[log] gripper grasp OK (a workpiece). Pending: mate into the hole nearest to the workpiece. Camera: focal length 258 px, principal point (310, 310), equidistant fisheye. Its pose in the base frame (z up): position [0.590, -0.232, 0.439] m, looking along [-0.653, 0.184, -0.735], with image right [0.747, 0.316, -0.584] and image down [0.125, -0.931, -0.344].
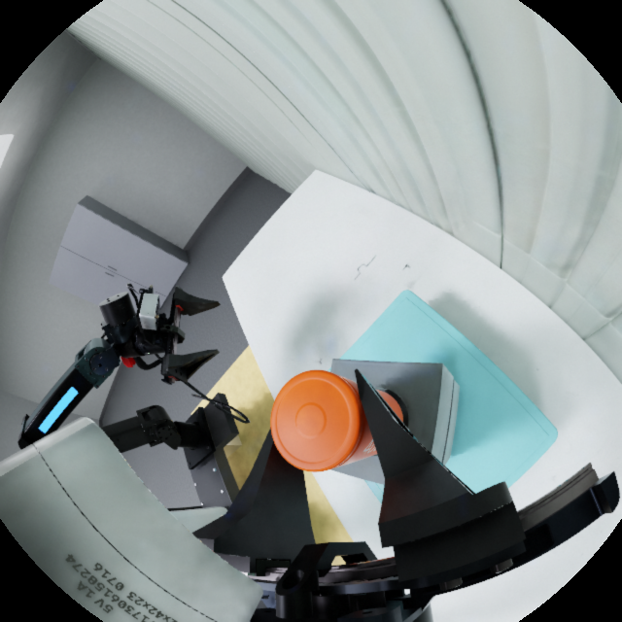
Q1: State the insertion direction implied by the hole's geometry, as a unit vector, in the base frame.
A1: [0.00, 0.00, -1.00]
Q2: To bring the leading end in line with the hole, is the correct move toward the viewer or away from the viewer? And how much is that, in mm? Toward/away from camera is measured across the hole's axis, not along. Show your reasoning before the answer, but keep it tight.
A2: Leading end at (371, 422), hole at (374, 421)
Gap along the axis ≈ 6.5 mm
Pushed straight in, it lands at (374, 421)
Its miss has a component of 0.3 px toward the viewer
Scale that way ≈ 1.28 px/mm
Offset = 0.3 / 1.28 = 0.2 mm
Final answer: 0.2 mm away
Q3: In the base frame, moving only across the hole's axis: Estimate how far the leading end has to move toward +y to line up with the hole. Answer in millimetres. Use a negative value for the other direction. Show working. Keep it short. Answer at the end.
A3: Move toward the bottom of the picture ≈ 0.0 mm, along [0.39, -0.92, 0.00]
Move away from the viewer ≈ 0.2 mm, along [-0.92, -0.39, 0.00]
y: 0.0 × -0.92 + 0.2 × -0.39 = -0.1 mm
Final answer: -0.1
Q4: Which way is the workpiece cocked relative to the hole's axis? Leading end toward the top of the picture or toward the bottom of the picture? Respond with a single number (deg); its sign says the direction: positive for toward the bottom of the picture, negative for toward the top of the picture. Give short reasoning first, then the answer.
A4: Leading end at (371, 422)
50 mm back along its center line: (340, 421)
If it were straight, that would be at (334, 423)
The difference has a component of 1.9 px toward the top of the picture
At about 1.83 px/mm, that's 1.9 / 1.83 = 1.0 mm
Its rear end leans asin(1.0 / 50) = 1° that way, so its leading end points toward the bottom of the picture
Final answer: 1
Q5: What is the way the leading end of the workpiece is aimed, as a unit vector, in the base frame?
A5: [-0.05, -0.04, -1.00]
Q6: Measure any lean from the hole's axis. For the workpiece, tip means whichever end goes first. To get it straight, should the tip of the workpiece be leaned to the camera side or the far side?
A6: Lean it 4° to the camera side.
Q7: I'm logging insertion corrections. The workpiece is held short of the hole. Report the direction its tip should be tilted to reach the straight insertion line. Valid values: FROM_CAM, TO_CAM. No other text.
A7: TO_CAM
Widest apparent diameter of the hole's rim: 68 px
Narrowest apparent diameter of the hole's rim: 64 px
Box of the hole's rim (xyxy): [343, 387, 408, 456]
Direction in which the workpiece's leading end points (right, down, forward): [0.53, 0.38, 0.76]
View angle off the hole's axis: 22 deg
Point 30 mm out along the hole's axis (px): (356, 422)
